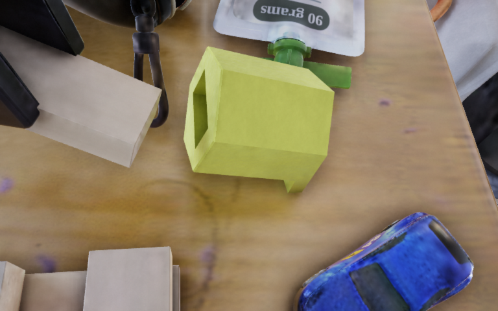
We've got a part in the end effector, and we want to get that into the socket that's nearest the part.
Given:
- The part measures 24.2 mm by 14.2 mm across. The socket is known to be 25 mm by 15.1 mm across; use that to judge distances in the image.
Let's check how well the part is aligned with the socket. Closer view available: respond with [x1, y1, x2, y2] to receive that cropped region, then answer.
[0, 0, 300, 300]
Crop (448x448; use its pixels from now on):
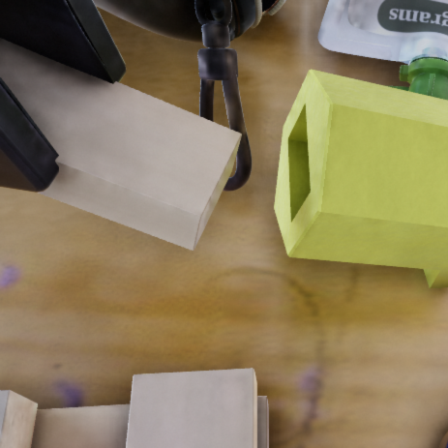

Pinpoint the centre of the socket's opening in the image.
[298, 162]

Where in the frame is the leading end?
[218, 191]

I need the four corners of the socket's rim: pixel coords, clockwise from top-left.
[305, 102], [310, 191], [291, 223], [287, 139]

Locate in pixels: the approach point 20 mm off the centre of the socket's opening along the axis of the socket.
[213, 149]

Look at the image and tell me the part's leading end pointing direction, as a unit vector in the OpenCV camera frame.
[0.91, 0.37, 0.18]

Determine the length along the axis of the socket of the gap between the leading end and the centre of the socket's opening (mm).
18.6 mm

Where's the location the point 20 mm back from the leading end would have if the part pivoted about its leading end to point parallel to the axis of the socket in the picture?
[118, 179]

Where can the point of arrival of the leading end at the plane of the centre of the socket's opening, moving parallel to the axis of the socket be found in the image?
[300, 202]

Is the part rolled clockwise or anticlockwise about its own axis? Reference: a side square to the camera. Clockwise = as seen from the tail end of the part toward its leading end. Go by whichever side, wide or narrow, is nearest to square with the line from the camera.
anticlockwise

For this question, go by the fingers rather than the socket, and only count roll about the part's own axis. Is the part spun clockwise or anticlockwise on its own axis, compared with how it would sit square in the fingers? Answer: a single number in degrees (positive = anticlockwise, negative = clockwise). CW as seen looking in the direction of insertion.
+4

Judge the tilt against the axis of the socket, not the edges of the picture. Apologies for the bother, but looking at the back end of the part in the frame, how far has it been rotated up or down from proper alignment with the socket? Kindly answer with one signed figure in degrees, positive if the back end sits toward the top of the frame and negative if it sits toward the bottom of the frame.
+14°

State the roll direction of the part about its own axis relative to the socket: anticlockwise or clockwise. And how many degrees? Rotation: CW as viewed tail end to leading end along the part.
anticlockwise, 3°

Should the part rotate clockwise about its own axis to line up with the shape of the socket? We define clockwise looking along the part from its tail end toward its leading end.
yes

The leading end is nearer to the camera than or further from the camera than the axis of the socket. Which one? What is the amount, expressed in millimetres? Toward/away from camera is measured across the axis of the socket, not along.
nearer, 6.2 mm

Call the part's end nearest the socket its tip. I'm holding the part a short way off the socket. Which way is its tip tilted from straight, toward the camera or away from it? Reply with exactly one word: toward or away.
toward

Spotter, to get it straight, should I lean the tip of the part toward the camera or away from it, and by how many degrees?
Away from the camera, 14°
